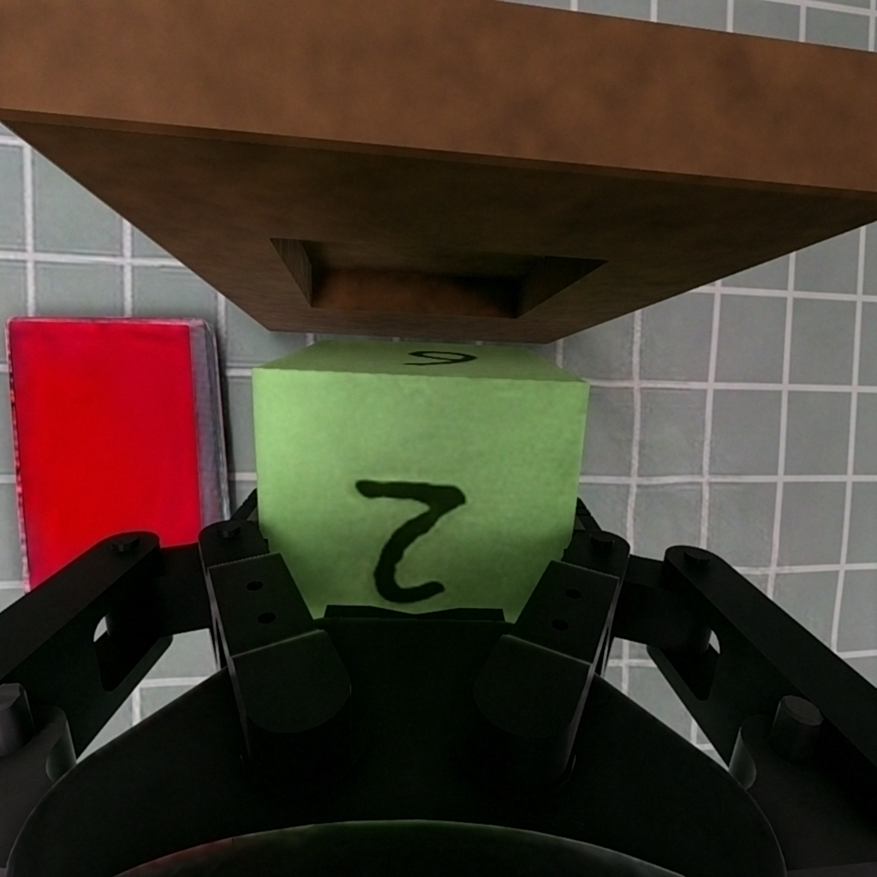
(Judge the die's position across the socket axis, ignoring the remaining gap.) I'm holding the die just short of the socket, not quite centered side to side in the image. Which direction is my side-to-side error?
Leftward.
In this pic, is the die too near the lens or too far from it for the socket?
Too near
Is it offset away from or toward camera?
Toward
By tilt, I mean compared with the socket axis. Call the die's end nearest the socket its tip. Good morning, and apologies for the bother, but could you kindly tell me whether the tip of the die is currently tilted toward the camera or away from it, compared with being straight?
Toward
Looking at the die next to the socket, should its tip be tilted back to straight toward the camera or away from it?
Its tip should be tilted back away from the camera.
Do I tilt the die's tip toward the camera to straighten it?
No.
